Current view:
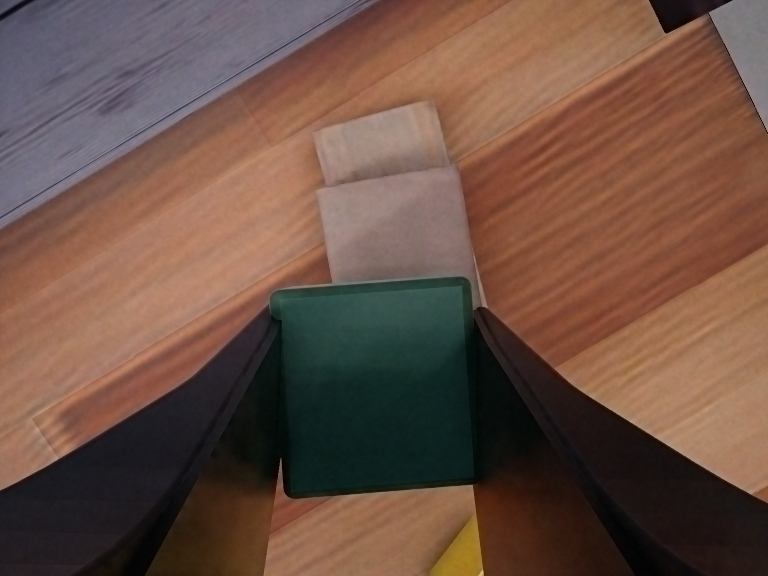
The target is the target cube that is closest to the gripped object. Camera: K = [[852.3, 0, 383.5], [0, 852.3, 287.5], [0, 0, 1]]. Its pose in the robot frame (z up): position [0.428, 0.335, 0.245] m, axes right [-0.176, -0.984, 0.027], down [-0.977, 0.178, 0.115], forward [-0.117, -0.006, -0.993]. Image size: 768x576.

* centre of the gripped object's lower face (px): [373, 365]
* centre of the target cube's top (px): [400, 250]
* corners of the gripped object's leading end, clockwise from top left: [284, 286], [449, 274], [461, 443], [297, 456]
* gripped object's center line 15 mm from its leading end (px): [375, 377]
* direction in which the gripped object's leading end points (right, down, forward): [-0.03, -0.03, 1.00]
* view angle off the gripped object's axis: 7 deg

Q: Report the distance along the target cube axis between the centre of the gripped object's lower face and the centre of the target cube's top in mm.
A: Can't tell exactly when looking along the axis: about 18 to 36 mm. A side view would settle it.
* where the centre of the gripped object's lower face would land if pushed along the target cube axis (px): [372, 342]
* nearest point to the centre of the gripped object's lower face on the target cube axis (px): [406, 260]
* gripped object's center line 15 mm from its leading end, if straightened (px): [375, 385]

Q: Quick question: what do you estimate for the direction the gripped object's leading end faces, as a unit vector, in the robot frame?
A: [-0.08, 0.02, -1.00]

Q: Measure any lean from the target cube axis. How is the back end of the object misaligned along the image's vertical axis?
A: Tilted up

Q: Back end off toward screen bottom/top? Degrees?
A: Toward screen top, 5°

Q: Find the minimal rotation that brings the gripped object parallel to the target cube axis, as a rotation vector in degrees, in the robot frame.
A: [-1, -5, 0]

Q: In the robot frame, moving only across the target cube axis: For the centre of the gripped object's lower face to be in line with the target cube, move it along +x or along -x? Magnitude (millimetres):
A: 16.9 mm +x

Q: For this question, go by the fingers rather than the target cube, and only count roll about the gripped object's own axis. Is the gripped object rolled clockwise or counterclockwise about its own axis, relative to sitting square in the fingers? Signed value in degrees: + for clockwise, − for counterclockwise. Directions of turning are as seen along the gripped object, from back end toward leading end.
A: -6

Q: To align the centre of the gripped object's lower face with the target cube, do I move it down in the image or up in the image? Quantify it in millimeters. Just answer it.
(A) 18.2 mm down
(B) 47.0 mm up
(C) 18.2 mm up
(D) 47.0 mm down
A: C

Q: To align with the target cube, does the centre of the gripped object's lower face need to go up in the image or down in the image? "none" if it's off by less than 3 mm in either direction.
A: up

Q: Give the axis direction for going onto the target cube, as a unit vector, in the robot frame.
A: [0.00, 0.00, -1.00]

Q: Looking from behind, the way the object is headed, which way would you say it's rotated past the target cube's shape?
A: Clockwise.

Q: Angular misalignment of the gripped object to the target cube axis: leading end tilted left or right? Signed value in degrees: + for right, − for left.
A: 0
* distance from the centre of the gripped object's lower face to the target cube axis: 19.0 mm
